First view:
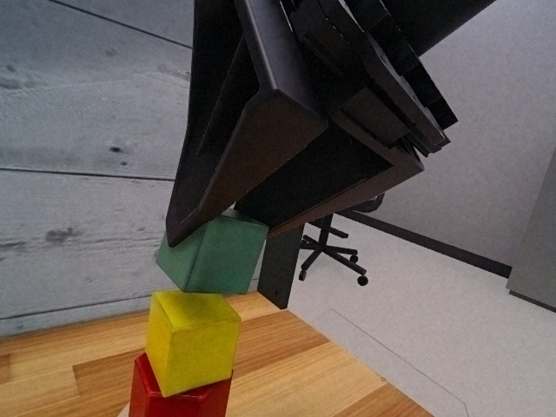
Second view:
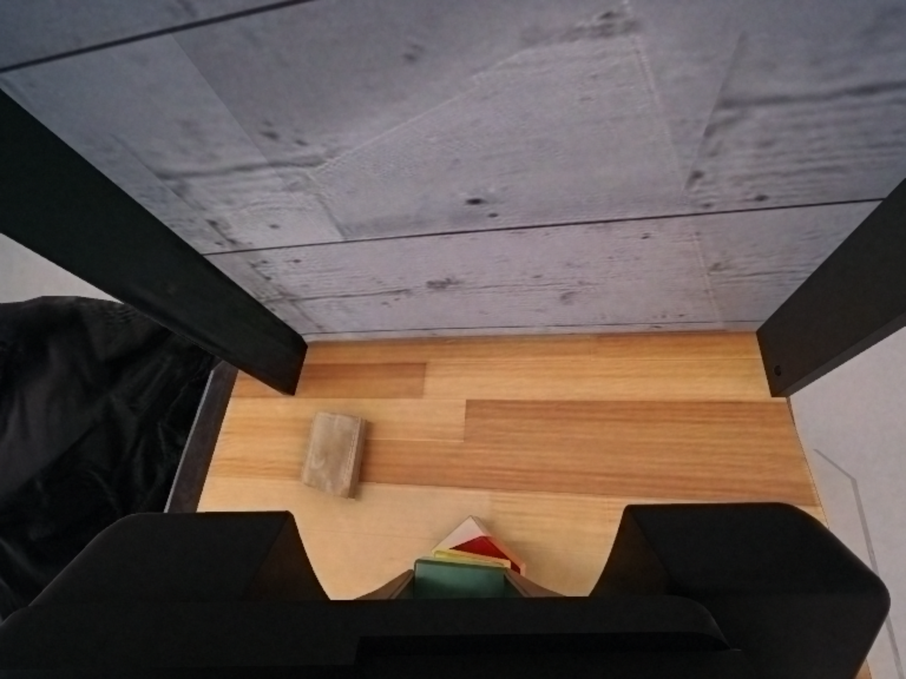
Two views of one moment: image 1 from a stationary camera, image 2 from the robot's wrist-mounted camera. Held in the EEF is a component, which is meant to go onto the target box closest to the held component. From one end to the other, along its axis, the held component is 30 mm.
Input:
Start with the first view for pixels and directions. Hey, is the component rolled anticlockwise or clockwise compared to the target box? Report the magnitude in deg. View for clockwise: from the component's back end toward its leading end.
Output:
5 deg anticlockwise

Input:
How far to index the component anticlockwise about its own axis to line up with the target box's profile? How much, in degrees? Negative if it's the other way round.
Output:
-5

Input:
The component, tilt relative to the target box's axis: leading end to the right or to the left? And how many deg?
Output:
10 deg left

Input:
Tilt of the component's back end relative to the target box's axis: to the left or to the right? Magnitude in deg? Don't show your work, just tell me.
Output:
10 deg right

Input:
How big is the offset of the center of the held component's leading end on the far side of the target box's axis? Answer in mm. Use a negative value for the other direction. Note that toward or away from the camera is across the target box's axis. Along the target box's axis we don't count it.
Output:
-0.3

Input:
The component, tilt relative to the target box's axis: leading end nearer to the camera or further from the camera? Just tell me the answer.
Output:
Nearer
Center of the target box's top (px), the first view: [196, 304]
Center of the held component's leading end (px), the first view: [200, 279]
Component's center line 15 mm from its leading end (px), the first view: [211, 244]
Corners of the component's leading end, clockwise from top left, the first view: [153, 262], [213, 268], [247, 296], [181, 293]
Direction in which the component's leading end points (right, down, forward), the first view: [-0.32, 0.94, 0.05]
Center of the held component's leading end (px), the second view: [457, 604]
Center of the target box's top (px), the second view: [463, 599]
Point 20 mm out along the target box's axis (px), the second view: [452, 607]
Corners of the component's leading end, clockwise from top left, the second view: [421, 555], [499, 563], [495, 657], [411, 648]
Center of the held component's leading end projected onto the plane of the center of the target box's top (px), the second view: [463, 600]
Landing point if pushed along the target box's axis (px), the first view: [196, 304]
